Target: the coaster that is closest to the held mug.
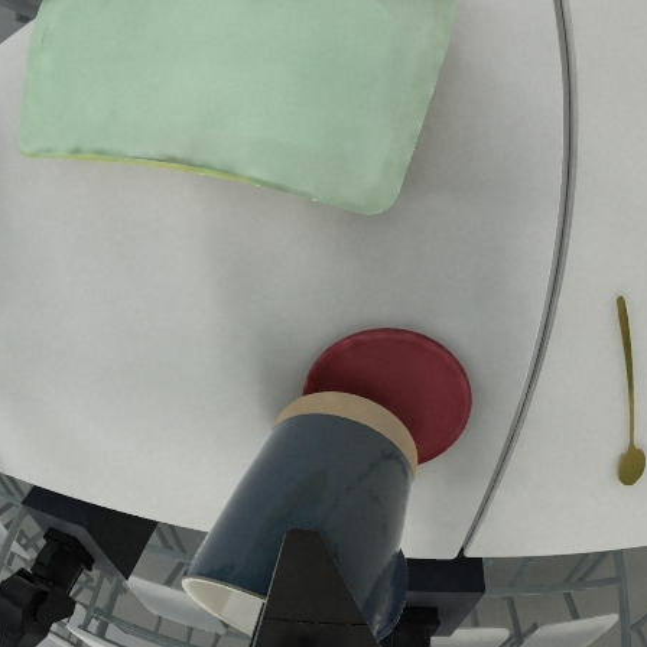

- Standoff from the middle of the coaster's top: 9 mm
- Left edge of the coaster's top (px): (301,403)

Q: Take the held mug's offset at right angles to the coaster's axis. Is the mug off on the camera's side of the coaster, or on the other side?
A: the other side

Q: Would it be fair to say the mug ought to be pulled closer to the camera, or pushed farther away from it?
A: pulled
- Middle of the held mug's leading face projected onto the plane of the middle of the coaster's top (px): (348,434)
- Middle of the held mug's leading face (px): (346,445)
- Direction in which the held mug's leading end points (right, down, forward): [0.36, -0.60, 0.71]
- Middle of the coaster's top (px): (386,410)
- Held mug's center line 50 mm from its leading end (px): (316,522)

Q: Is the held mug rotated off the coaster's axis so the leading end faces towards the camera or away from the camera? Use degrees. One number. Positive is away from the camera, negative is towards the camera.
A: -4
